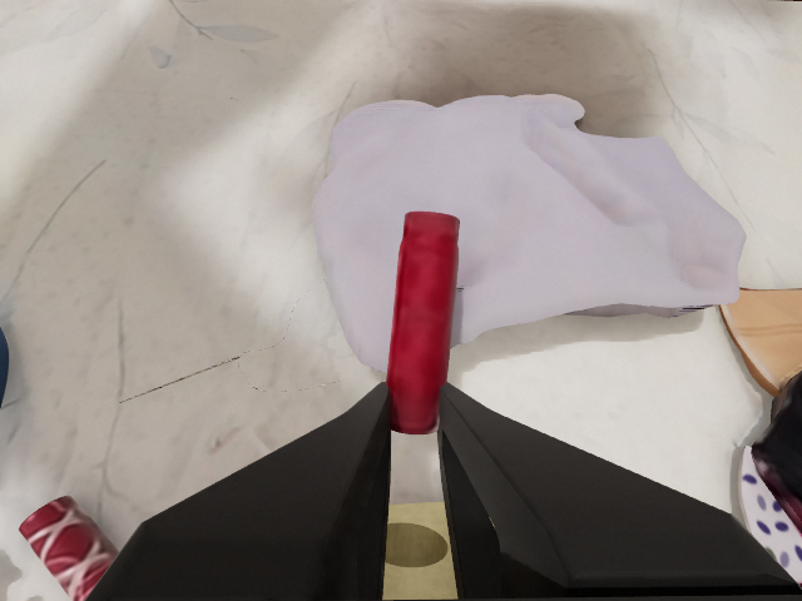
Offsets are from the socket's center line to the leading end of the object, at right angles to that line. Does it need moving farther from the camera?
Yes.

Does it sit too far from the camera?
No.

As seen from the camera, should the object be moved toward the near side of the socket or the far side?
far

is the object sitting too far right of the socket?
no

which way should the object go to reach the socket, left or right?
right

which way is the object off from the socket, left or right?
left

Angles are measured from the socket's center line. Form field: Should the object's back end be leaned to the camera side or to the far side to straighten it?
The back end should be leaned 3° to the far side.

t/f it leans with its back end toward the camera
true

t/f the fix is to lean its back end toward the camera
false
